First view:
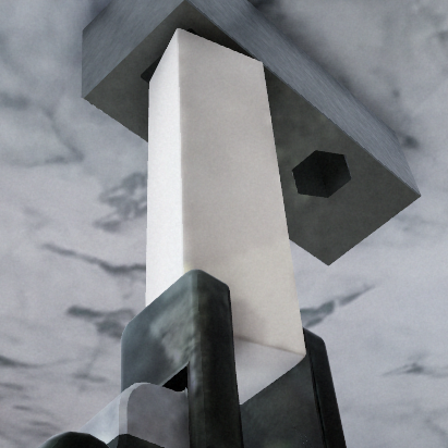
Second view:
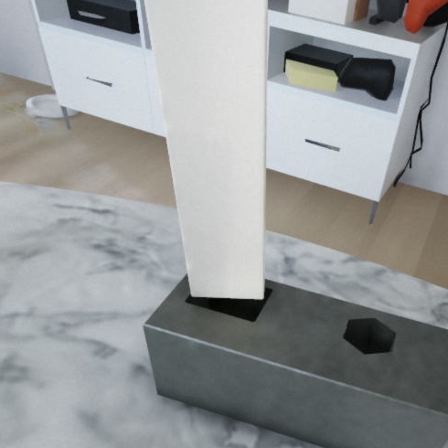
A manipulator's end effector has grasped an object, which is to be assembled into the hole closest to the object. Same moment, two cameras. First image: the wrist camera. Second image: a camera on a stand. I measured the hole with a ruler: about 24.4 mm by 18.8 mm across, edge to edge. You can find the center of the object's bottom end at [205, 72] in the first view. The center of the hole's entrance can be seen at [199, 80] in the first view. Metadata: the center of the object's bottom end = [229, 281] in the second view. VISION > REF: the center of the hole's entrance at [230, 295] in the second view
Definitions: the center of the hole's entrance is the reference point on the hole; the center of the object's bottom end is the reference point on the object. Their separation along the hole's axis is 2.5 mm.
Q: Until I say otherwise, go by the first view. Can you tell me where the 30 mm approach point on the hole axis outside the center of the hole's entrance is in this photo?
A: [211, 150]
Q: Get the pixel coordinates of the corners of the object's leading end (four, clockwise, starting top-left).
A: [177, 25], [263, 61], [232, 114], [148, 82]
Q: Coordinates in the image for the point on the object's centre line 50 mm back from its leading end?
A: [214, 202]
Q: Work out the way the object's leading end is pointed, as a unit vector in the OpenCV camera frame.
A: [-0.12, -0.68, 0.72]
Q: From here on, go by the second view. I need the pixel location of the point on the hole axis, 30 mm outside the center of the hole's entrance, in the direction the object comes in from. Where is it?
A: [229, 209]
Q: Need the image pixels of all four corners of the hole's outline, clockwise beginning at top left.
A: [208, 271], [273, 289], [254, 322], [183, 301]
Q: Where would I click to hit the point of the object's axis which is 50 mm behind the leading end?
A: [218, 115]
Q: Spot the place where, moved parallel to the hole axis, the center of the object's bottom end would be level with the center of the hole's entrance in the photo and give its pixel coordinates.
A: [229, 288]
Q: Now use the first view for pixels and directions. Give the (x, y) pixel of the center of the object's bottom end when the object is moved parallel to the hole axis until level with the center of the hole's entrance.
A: [205, 66]
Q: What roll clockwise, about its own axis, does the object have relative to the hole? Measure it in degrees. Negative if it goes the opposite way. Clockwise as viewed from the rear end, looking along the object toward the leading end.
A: -19
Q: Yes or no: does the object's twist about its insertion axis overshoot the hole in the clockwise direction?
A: No
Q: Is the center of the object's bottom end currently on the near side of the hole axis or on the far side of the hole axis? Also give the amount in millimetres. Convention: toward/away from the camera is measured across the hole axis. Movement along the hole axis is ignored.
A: Near side, 3.7 mm
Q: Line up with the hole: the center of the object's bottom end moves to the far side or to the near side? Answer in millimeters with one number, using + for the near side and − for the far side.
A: -3.7
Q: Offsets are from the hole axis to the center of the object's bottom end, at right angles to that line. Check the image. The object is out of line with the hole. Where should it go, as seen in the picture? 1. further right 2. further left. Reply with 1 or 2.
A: 2
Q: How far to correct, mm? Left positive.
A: 1.8 mm
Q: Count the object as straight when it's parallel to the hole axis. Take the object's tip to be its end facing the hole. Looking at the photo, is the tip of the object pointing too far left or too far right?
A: It's pointing too far right.
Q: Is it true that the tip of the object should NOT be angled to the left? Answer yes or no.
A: no
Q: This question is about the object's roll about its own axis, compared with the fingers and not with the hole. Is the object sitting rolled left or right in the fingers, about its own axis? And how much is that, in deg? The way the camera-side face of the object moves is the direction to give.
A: Left, 16°
